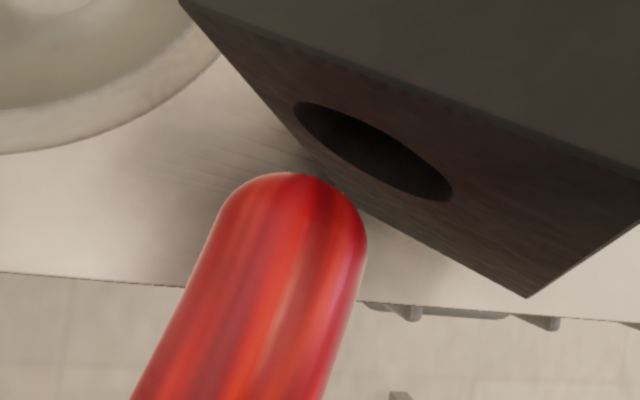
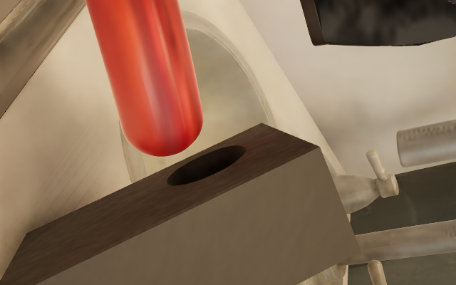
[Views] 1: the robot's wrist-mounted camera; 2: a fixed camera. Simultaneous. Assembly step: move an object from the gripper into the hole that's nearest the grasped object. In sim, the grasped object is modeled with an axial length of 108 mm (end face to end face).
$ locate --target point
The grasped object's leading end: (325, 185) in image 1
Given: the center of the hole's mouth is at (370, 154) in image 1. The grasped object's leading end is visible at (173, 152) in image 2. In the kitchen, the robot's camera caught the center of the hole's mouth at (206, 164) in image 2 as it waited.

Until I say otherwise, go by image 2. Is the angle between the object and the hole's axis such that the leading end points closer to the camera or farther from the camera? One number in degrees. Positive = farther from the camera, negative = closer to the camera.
5.9

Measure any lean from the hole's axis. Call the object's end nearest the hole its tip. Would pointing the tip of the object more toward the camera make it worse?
No
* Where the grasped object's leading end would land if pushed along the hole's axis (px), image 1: (344, 155)
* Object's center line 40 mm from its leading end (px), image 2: (136, 29)
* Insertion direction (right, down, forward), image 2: [0.39, 0.89, 0.22]

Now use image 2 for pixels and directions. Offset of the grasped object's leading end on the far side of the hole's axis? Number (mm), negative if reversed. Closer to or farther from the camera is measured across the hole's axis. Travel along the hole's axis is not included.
6.9

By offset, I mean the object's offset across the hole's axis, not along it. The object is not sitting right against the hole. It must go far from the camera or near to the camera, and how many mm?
Near to the camera, by 6.9 mm.
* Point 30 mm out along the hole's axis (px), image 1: (266, 326)

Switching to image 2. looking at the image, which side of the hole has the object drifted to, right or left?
left

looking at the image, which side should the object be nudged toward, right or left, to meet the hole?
right
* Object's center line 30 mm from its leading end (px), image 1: (236, 345)

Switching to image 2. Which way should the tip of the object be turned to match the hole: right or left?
Right
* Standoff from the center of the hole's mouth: 6.4 mm
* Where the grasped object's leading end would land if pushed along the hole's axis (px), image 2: (181, 170)
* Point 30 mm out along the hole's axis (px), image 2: (166, 75)
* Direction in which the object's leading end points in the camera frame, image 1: [0.47, -0.84, 0.26]
